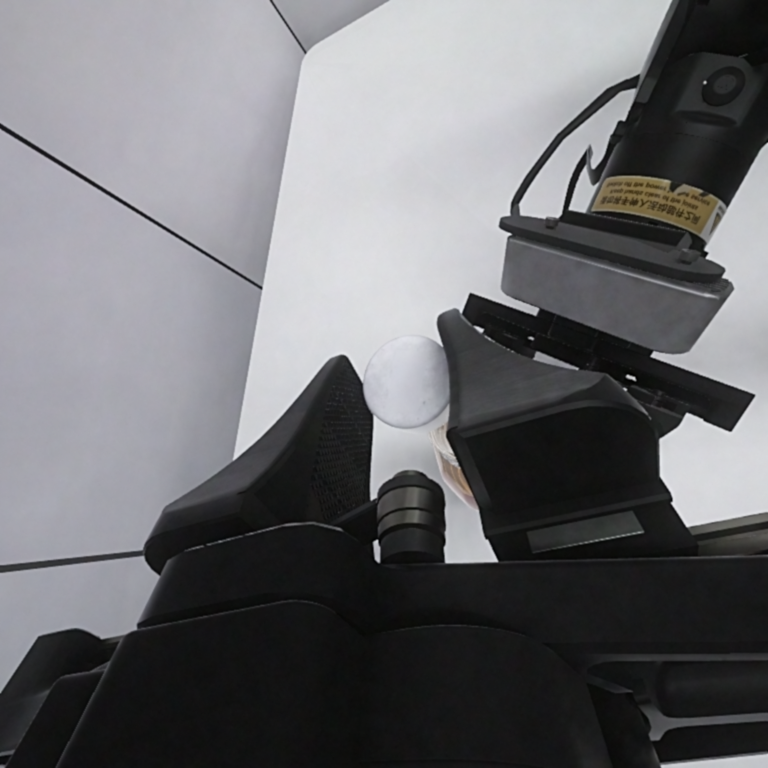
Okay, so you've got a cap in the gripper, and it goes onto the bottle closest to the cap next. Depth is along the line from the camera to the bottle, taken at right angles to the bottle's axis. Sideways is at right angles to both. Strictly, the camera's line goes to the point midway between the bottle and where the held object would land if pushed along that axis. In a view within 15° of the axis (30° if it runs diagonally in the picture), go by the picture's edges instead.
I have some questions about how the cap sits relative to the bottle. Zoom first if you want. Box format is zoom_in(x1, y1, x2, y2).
zoom_in(320, 250, 570, 500)
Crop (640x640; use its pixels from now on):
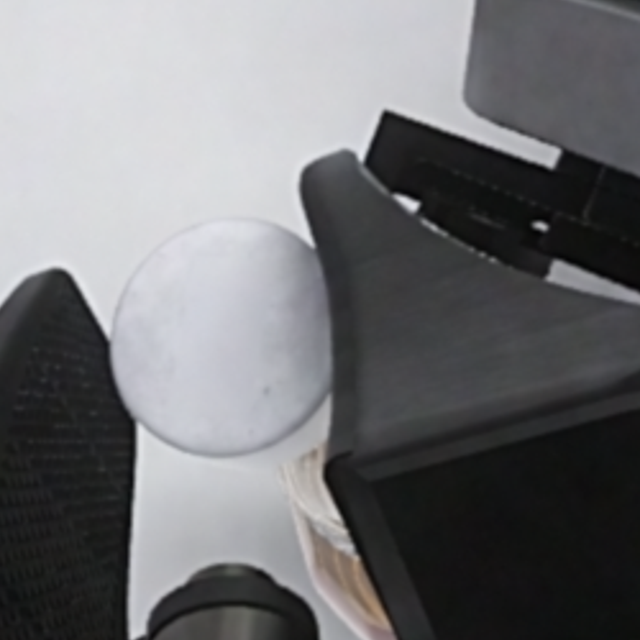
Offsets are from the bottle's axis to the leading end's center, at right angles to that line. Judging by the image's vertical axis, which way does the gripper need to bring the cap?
Down
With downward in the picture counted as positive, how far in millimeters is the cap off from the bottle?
-2.3 mm
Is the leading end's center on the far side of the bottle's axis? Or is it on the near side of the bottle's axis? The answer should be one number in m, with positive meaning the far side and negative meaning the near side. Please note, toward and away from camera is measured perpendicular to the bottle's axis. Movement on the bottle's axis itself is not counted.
0.0165
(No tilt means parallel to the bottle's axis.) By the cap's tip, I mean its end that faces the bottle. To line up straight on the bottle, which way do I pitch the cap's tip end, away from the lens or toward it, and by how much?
Toward the lens, 6.7°
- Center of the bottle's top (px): (361, 440)
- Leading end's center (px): (250, 355)
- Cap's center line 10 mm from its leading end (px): (226, 337)
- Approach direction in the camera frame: [0.48, 0.25, 0.84]
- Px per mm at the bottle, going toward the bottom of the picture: 7.8
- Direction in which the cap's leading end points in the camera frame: [0.37, 0.24, 0.90]
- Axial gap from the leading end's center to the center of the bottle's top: 0.0067 m
